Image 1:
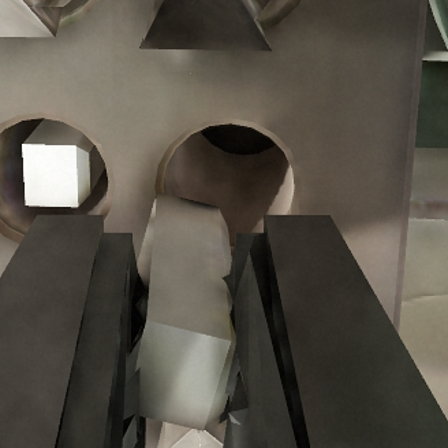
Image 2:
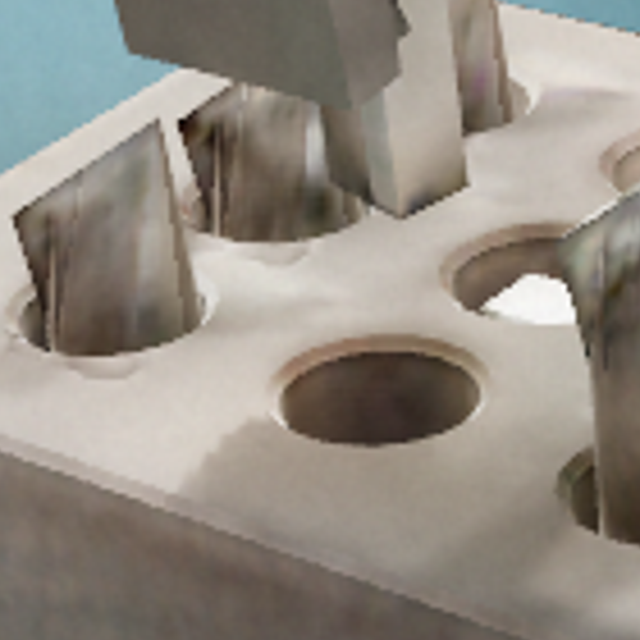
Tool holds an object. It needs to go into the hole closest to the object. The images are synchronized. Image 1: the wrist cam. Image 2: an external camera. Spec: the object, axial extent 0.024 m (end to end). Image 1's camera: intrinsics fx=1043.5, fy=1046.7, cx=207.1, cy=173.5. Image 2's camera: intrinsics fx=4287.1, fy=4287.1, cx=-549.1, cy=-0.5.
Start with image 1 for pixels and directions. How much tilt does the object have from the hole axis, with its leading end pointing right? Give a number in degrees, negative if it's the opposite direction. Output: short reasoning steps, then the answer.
Leading end at (184, 235)
20 mm back along its center line: (183, 350)
If it were straight, that would be at (150, 358)
The difference has a component of 29.9 px right
At about 16.39 px/mm, that's 29.9 / 16.39 = 1.8 mm
Its back end leans asin(1.8 / 20) = 5° that way, so its leading end points left
Answer: -5
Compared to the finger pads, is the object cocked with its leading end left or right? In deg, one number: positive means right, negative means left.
0
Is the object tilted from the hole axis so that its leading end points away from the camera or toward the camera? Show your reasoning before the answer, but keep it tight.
If it were straight, the object would be seen about 23° from end-on
It's seen about 20° from end-on
Its back end leans 23 - 20 = 3° toward the camera, so its leading end points away from the camera
Answer: away
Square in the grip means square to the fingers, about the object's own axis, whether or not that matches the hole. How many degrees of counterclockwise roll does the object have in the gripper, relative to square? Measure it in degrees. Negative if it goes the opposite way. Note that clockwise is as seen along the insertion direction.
-15
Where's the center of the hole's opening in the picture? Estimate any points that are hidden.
(228, 188)
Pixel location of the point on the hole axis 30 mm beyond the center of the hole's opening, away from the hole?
(199, 348)
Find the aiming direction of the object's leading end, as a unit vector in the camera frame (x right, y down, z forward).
[-0.02, -0.29, 0.96]
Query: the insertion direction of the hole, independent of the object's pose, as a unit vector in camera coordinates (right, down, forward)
[0.08, -0.32, 0.94]
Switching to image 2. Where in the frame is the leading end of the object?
(395, 188)
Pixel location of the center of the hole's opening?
(378, 389)
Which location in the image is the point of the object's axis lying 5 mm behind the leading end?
(385, 114)
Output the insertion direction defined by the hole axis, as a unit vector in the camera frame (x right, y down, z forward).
[0.16, 0.91, 0.38]
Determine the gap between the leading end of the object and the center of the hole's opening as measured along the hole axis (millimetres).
12.1 mm
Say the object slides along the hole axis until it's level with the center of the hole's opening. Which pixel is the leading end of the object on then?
(410, 371)
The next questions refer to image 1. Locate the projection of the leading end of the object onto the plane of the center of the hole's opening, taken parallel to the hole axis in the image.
(197, 184)
